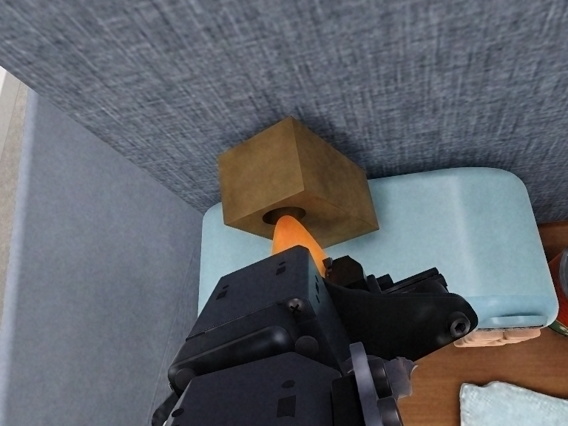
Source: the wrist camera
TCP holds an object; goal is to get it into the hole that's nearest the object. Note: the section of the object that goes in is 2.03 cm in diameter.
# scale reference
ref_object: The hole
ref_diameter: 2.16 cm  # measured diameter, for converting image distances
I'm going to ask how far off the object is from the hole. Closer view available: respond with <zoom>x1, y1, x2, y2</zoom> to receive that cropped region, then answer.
<zoom>240, 150, 340, 250</zoom>
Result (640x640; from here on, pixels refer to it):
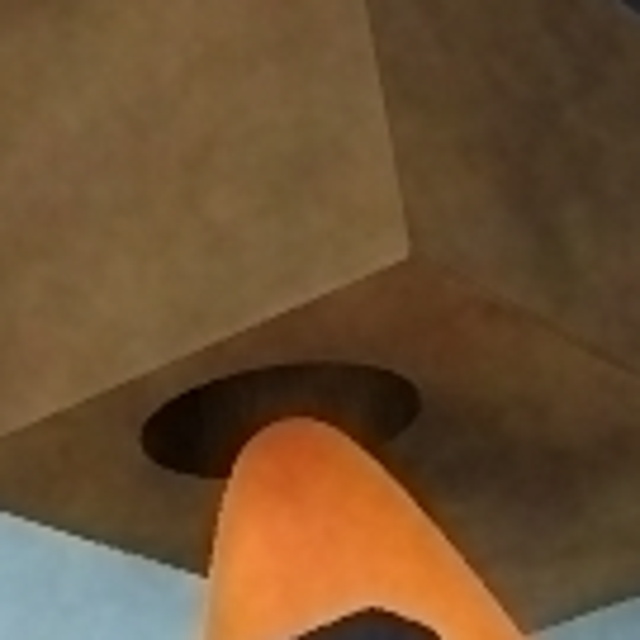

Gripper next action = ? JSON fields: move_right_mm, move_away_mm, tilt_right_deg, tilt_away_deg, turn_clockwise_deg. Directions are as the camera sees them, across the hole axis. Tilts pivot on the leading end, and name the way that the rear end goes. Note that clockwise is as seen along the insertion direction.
{"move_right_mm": 0.0, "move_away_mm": 8.4, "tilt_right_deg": -7, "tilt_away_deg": 1, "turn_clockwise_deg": 0}
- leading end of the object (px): (281, 424)
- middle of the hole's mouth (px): (280, 423)
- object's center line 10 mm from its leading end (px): (318, 548)
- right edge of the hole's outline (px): (421, 401)
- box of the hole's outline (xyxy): [139, 362, 420, 479]
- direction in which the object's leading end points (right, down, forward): [-0.26, -0.88, 0.40]
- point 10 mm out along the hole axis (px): (300, 545)
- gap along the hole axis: 4 mm
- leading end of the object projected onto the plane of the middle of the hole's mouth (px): (273, 379)
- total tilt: 7°
